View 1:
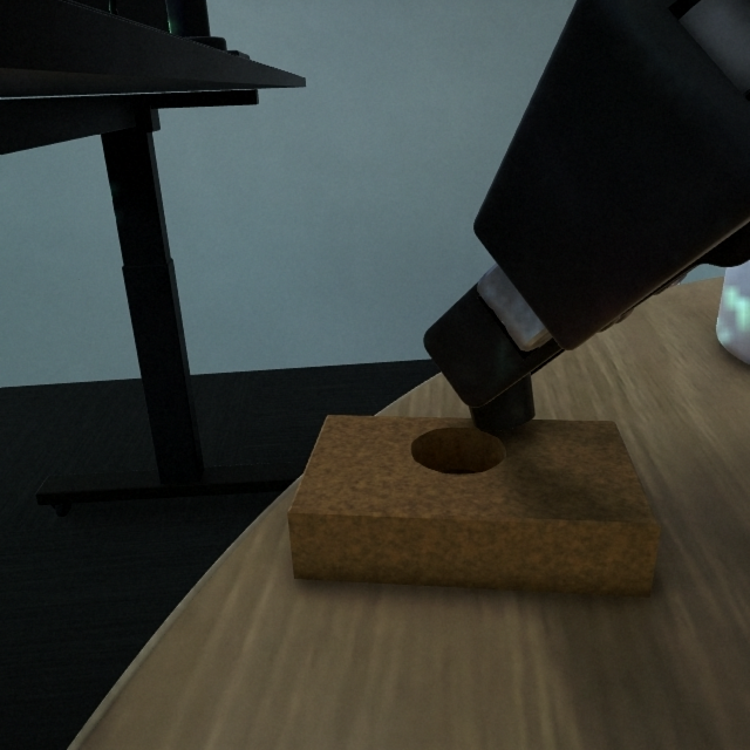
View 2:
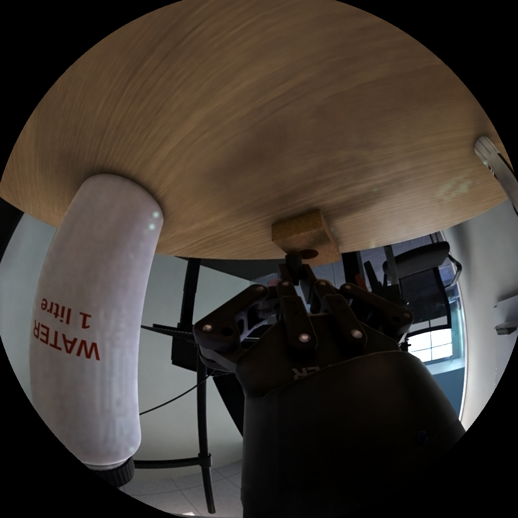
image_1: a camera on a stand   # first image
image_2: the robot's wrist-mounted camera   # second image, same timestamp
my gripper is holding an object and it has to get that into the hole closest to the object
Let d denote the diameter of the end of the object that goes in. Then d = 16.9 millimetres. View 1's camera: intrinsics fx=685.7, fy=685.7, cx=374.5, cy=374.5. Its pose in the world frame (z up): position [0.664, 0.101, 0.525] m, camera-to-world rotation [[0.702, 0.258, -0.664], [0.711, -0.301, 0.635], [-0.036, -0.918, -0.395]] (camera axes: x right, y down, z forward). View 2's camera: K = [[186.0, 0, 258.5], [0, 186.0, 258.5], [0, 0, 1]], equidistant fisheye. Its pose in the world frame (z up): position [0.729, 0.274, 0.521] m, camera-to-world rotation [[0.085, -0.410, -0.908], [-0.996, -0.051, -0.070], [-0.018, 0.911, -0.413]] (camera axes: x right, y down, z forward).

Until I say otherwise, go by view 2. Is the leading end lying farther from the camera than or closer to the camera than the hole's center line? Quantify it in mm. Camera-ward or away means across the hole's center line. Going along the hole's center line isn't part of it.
7.2 mm closer
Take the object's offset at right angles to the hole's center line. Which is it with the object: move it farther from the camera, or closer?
Move it farther from the camera, 7.2 mm.
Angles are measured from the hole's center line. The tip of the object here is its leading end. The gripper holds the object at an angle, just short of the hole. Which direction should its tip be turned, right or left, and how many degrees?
Left, 3 degrees
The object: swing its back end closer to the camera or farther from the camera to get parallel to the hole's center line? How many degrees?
14 degrees closer
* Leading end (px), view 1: [504, 419]
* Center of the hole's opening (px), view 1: [457, 449]
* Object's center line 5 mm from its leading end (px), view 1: [500, 400]
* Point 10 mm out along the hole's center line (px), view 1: [458, 412]
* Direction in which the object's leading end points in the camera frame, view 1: [0.23, 0.94, 0.24]
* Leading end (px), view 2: [293, 255]
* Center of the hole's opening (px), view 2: [307, 254]
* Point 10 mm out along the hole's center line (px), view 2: [308, 264]
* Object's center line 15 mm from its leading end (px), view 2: [293, 271]
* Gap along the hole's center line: 3.1 mm
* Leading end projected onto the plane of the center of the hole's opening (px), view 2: [292, 252]
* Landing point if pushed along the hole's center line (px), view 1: [503, 430]
